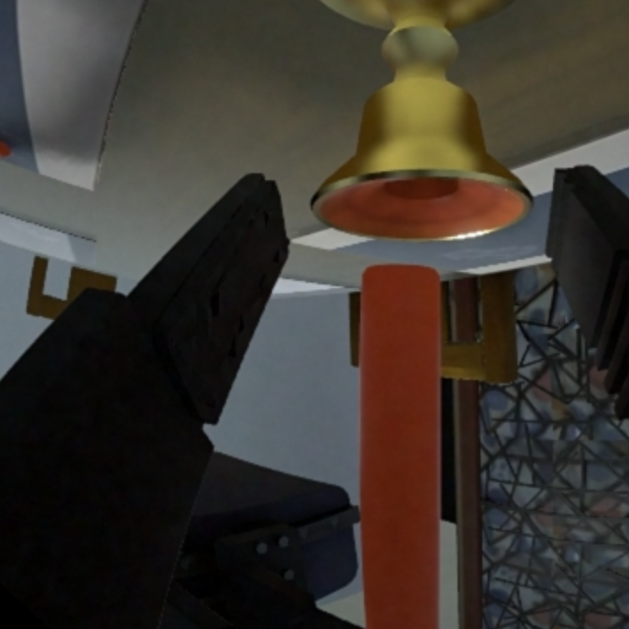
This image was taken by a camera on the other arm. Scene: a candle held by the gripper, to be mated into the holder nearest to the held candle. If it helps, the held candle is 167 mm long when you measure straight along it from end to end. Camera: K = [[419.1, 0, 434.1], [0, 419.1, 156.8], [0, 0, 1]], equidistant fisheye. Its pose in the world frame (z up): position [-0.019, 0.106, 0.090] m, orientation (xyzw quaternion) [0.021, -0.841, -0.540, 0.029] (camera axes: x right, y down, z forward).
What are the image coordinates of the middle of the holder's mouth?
(422,216)
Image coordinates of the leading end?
(401,270)
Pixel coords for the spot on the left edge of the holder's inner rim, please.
(325,216)
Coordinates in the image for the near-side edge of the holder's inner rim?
(424,181)
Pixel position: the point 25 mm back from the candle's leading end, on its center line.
(399,437)
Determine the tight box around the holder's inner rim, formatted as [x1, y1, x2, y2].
[324, 181, 520, 239]
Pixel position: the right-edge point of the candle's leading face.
(440,270)
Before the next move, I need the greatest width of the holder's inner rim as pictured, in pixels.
196
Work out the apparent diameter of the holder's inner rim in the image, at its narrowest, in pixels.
57
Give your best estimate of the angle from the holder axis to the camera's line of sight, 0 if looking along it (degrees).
74
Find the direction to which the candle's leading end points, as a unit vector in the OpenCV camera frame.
[0.00, -0.91, 0.42]
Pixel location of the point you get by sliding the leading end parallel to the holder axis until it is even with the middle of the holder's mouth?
(401,214)
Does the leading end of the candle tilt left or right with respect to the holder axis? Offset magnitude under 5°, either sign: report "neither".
neither
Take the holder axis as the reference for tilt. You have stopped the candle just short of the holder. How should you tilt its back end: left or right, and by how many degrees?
Right, 2°
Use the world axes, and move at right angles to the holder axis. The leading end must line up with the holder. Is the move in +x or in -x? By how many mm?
3 mm -x
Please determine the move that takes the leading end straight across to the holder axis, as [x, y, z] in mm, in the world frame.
[-3.3, 1.5, 0.0]
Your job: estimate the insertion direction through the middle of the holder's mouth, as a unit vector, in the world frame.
[0.00, 0.00, -1.00]
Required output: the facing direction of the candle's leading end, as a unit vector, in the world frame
[-0.03, 0.01, -1.00]
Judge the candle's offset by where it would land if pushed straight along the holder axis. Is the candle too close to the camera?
Yes.
